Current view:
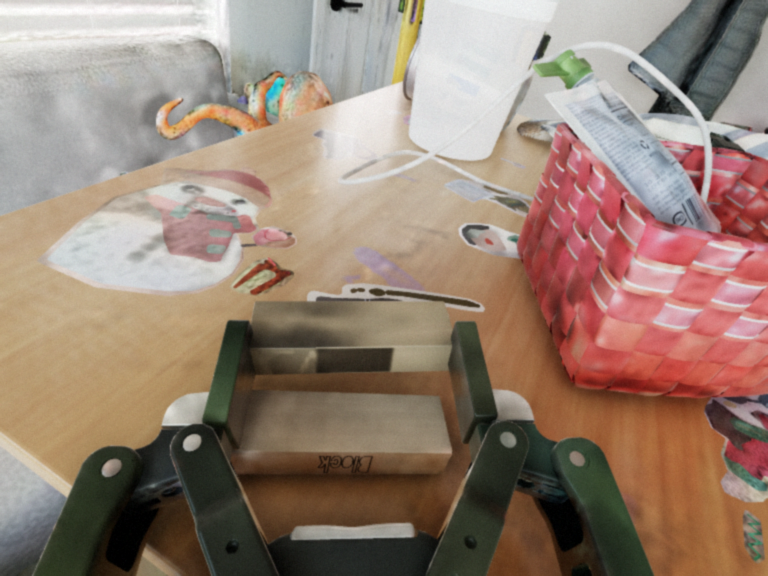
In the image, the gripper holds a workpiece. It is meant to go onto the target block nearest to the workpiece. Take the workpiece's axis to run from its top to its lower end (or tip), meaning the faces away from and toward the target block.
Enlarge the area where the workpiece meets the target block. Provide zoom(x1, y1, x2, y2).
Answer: zoom(170, 196, 550, 576)
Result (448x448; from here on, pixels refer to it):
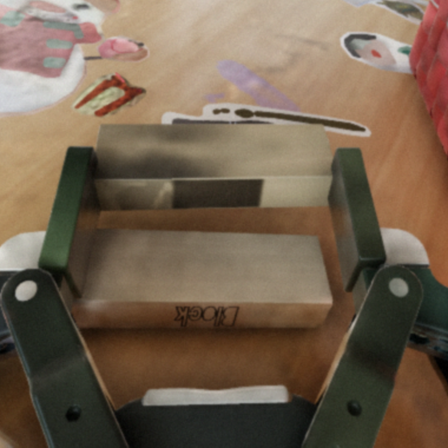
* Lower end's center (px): (214, 180)
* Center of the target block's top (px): (206, 264)
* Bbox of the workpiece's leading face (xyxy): [94, 153, 331, 212]
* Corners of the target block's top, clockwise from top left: (81, 225), (318, 234), (335, 304), (66, 302)
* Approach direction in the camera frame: [-0.18, 0.77, 0.61]
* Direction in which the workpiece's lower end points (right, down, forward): [-0.09, 0.76, 0.64]
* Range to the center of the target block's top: 16.1 cm
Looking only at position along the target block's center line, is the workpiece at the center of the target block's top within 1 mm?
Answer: No
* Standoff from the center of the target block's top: 6 mm
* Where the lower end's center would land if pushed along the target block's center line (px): (212, 192)
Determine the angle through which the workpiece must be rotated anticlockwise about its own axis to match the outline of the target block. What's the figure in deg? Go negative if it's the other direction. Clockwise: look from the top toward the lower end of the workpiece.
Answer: -1
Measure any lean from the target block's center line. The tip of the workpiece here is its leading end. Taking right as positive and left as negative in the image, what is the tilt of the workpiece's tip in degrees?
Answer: 5°
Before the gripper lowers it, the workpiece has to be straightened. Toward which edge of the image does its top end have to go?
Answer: Right
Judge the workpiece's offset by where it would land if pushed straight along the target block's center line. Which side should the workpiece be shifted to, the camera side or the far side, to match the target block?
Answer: The camera side, 28 mm.
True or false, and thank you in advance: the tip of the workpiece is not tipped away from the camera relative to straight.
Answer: False
